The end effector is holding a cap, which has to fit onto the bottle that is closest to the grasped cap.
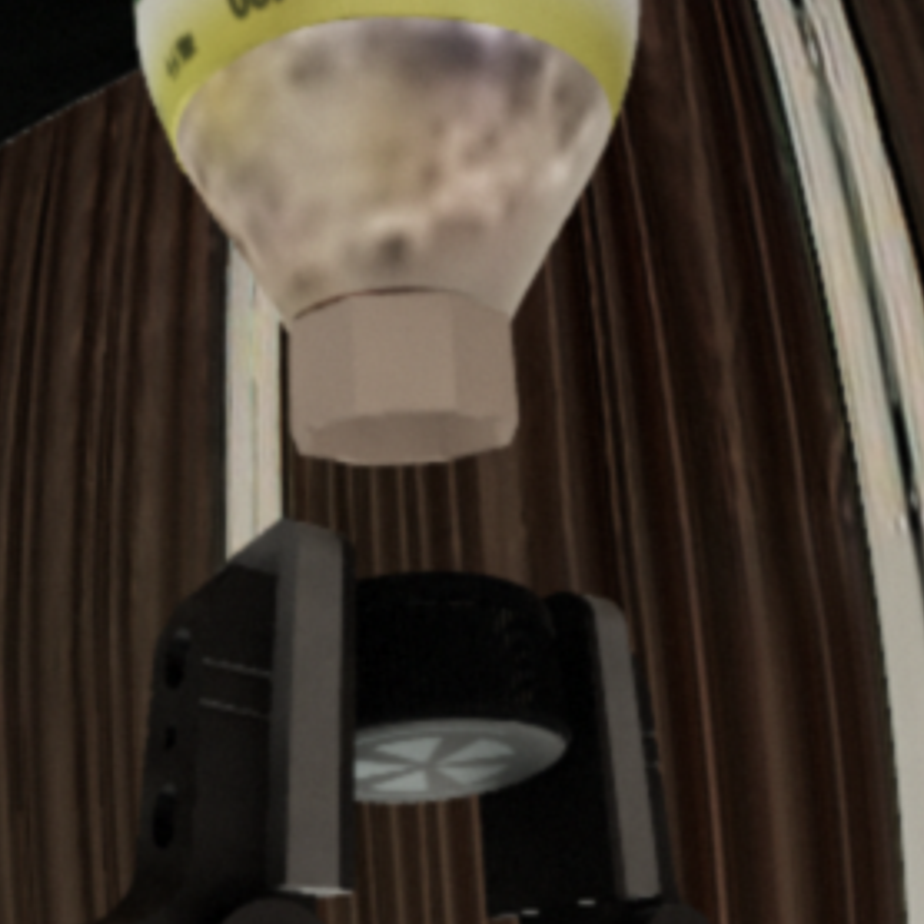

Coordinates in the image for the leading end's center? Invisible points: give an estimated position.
[413, 635]
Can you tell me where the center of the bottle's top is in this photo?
[404, 439]
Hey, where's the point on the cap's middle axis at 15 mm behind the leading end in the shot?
[425, 756]
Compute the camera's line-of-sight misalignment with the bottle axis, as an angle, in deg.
76°
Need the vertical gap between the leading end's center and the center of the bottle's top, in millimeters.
20.9 mm
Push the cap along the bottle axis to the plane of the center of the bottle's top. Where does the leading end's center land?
[402, 460]
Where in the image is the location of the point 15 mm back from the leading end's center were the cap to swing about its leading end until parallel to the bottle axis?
[421, 763]
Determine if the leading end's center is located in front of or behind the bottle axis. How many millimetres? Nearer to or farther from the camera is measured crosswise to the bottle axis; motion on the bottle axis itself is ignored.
behind, 10.3 mm
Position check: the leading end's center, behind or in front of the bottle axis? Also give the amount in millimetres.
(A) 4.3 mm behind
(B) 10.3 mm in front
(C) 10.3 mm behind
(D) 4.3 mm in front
C
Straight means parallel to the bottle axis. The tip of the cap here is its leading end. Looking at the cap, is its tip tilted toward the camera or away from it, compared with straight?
away
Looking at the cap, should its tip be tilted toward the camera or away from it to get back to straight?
toward
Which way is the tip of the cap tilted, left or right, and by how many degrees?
Left, 2 degrees
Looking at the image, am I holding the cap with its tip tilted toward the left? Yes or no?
Yes
